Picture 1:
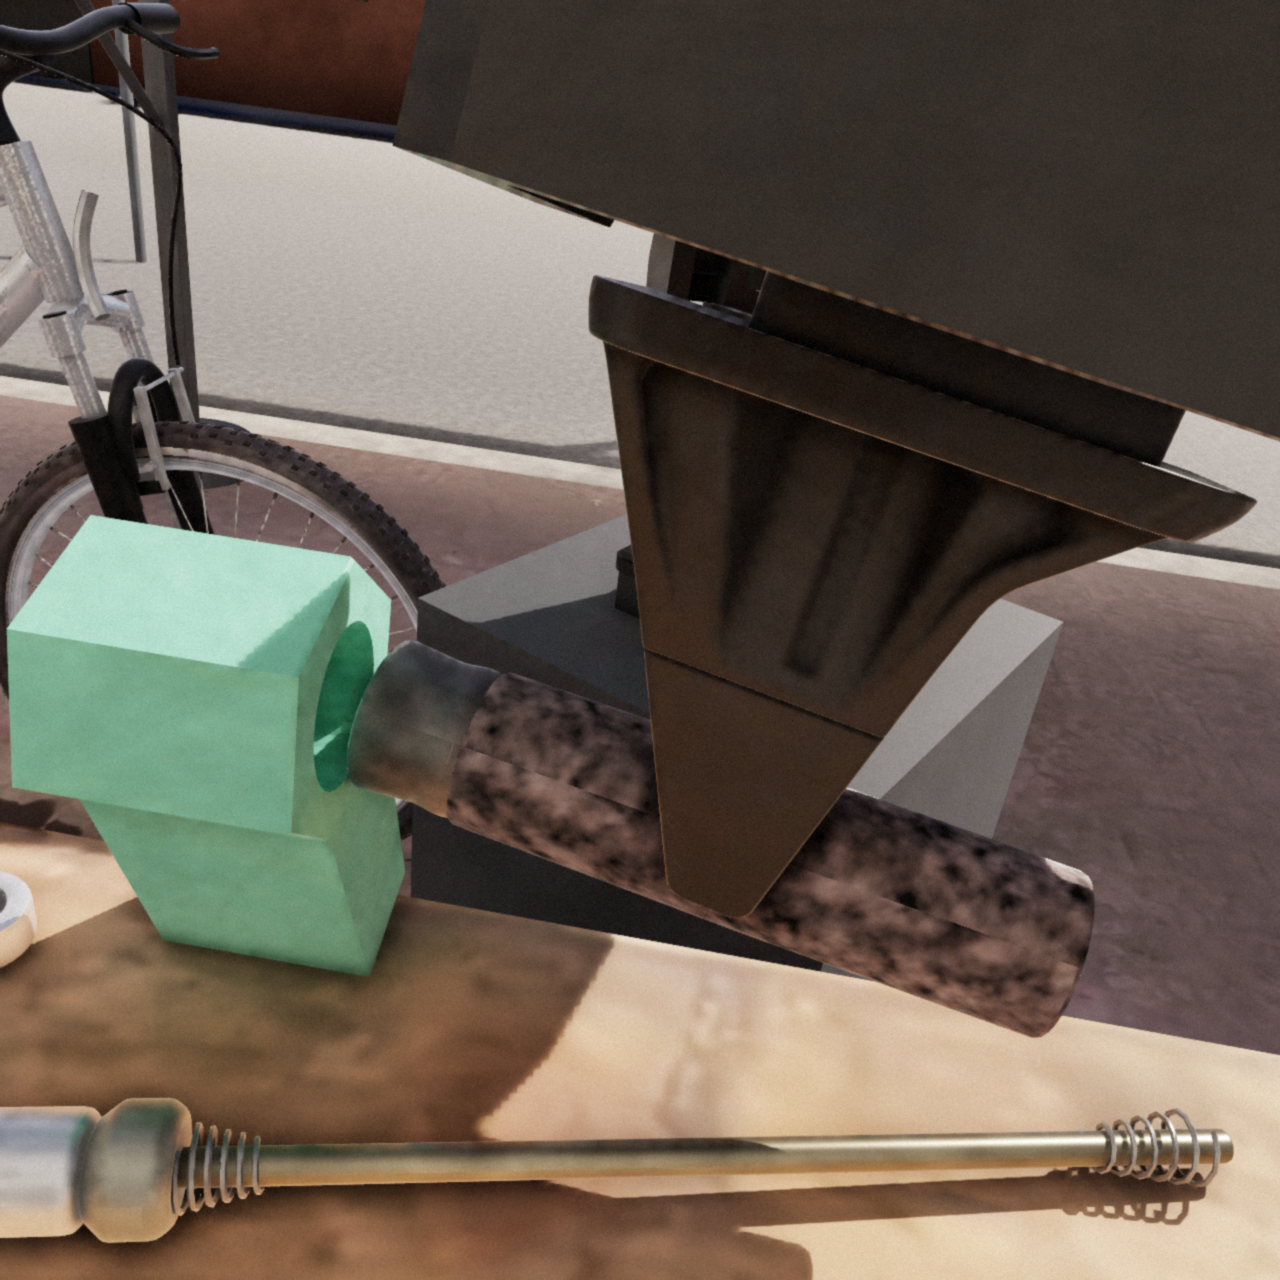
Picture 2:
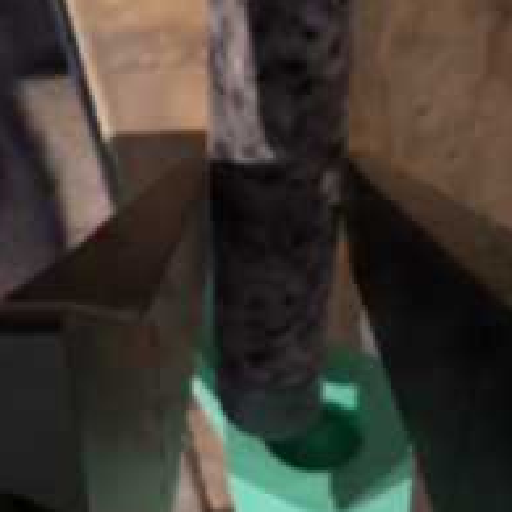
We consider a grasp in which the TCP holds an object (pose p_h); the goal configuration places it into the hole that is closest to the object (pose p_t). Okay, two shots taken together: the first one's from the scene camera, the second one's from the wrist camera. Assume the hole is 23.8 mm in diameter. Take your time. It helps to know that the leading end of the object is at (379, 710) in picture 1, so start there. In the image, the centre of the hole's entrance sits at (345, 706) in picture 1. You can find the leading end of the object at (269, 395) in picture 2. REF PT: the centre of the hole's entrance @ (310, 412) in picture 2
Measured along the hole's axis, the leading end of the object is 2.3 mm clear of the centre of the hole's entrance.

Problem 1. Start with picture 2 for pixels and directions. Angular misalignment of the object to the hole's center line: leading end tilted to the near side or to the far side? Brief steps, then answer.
If it were straight, the object would be seen about 31° from end-on
It's seen about 40° from end-on
Its back end leans 40 - 31 = 9° to the far side, so its leading end points to the near side
Final answer: near side
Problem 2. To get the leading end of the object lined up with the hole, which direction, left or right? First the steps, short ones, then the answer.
Leading end at (269, 395), hole at (310, 412)
Gap along the axis ≈ 2.3 mm
Pushed straight in, it lands at (270, 401)
Its miss has a component of 39.0 px left
Scale that way ≈ 4.72 px/mm
Offset = 39.0 / 4.72 = 8.3 mm
Final answer: right
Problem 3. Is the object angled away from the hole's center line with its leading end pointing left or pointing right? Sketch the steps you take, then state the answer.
Leading end at (269, 395)
50 mm back along its center line: (273, 196)
If it were straight, that would be at (244, 225)
The difference has a component of 32.4 px right
At about 5.73 px/mm, that's 32.4 / 5.73 = 5.7 mm
Its back end leans asin(5.7 / 50) = 7° that way, so its leading end points left
Final answer: left
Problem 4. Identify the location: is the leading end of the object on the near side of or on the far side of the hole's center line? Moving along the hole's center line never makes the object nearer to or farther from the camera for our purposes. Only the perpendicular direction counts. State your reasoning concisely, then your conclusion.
Picture 2: leading end at (269, 395), hole at (310, 412)
Picture 1: leading end at (379, 710), hole at (345, 706)
Let g be the gap along the axis, d the offset away from picture 2's camera, and s the offset to the right in picture 2
s ≈ -8.3 mm
In picture 2 it looks 3.5 mm out along the axis: 0.5 g + 0.87 d + 0.05 s = 3.5
In picture 1 it looks 4.8 mm out along the axis: 0.96 g + 0.11 d - 0.27 s = 4.8
Solving: g = 2.3 mm, d = 3.2 mm
Final answer: far side
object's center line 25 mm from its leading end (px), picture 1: (539, 769)
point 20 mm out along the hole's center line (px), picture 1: (488, 730)
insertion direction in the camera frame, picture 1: [-0.99, -0.16, 0.05]
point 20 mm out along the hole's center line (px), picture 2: (305, 354)
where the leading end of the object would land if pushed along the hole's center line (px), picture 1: (363, 708)
